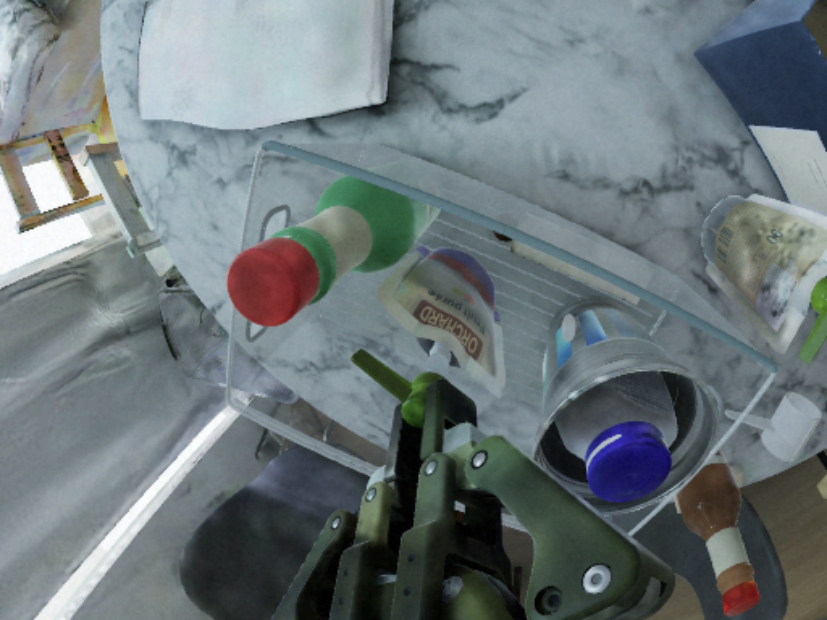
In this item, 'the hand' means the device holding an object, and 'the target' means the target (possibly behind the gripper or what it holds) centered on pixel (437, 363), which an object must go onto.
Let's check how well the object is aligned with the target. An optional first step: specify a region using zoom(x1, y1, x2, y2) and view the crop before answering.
zoom(340, 280, 510, 450)
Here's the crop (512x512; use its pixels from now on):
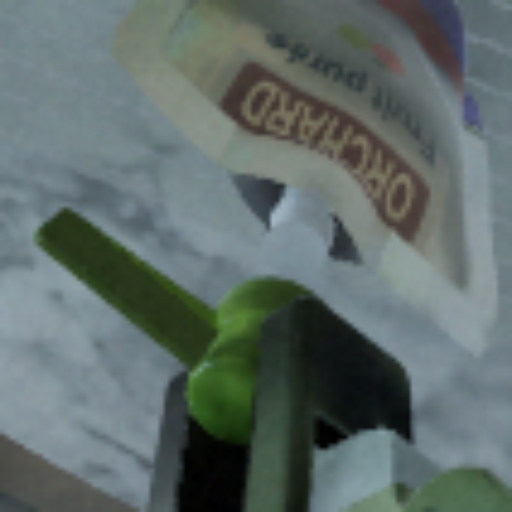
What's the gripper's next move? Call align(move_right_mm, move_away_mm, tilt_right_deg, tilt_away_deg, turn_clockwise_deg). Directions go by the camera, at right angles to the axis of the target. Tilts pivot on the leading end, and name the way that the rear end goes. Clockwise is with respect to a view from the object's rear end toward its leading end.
align(-1.8, -3.5, 8, 4, 0)
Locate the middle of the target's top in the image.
[294, 250]
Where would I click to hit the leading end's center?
[282, 328]
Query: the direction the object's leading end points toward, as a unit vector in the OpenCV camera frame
[0.33, -0.29, 0.90]
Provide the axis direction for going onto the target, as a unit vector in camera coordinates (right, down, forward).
[0.22, -0.40, 0.89]
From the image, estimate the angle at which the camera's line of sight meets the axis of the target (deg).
33°
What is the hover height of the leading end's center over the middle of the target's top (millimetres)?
14.3 mm
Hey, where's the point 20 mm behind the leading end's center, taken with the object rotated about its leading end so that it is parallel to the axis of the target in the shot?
[253, 419]
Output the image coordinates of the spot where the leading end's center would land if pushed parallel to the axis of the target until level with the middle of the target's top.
[300, 273]
